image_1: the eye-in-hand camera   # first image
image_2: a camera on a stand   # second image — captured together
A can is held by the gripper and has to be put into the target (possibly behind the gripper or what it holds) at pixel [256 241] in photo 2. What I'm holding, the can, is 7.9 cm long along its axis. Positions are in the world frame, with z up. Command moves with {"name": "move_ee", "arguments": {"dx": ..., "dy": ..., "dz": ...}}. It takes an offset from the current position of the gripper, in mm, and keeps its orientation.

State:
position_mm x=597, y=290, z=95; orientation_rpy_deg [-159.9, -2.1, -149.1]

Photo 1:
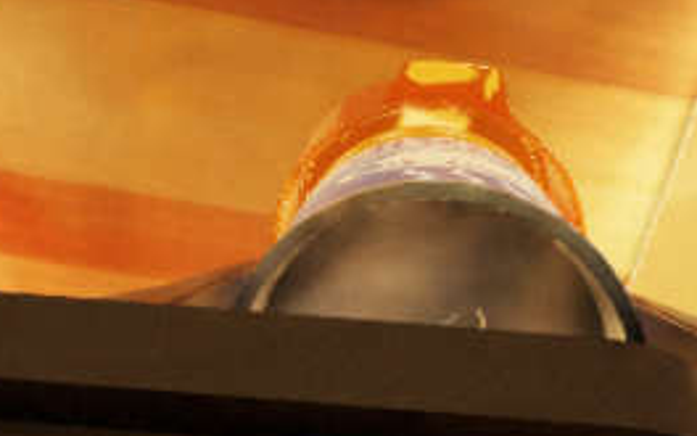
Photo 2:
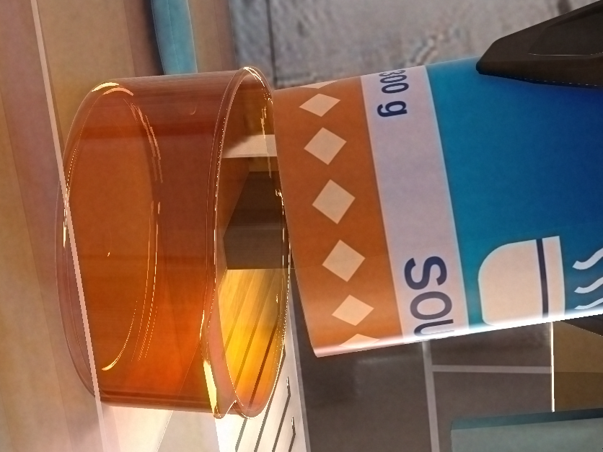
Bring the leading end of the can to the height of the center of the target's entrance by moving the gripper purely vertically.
{"name": "move_ee", "arguments": {"dx": 0, "dy": 0, "dz": -9}}
